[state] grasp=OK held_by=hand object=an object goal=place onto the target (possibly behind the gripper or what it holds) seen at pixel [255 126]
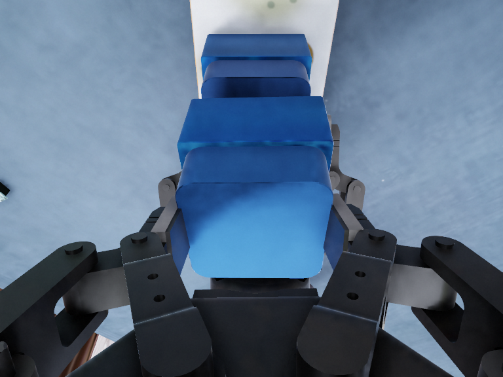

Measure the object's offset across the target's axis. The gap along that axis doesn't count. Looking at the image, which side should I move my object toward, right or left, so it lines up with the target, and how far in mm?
Left, 1 mm
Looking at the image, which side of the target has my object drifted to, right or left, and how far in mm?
Right, 1 mm
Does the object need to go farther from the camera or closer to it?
Closer to the camera, by 3 mm.
